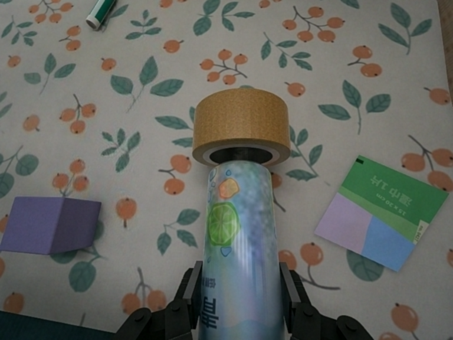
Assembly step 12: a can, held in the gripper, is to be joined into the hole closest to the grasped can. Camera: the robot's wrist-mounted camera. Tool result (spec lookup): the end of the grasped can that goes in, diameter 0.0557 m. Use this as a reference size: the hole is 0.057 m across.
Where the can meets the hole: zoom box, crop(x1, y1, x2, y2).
crop(150, 90, 400, 340)
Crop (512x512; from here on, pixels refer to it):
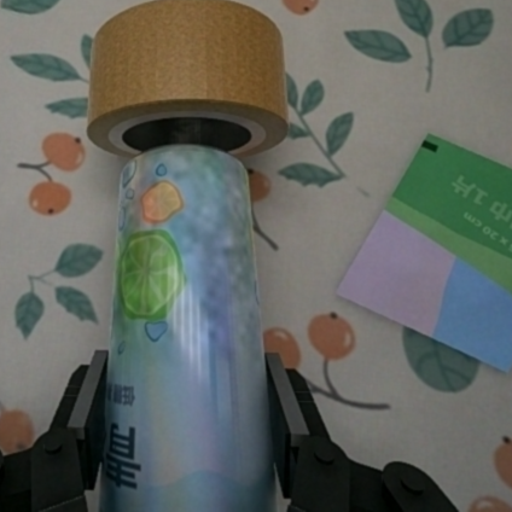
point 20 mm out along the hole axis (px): (186, 184)
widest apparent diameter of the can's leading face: 114 px
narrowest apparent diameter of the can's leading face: 49 px
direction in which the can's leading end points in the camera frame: [0.02, -0.90, 0.43]
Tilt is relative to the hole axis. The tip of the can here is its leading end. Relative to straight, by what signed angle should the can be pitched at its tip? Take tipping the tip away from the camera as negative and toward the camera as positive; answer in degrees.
+12°
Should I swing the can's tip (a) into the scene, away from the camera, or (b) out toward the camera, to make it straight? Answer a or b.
b
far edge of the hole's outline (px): (185, 156)
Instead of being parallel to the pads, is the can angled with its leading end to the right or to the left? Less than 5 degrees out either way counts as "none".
none
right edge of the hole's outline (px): (250, 139)
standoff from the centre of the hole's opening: 12.1 mm
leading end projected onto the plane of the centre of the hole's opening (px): (183, 143)
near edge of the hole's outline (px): (186, 116)
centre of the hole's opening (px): (185, 140)
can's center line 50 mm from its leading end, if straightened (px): (184, 285)
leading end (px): (183, 168)
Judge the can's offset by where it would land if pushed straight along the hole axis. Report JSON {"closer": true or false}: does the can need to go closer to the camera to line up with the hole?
{"closer": true}
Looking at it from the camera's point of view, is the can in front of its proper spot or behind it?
behind
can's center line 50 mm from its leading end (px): (184, 284)
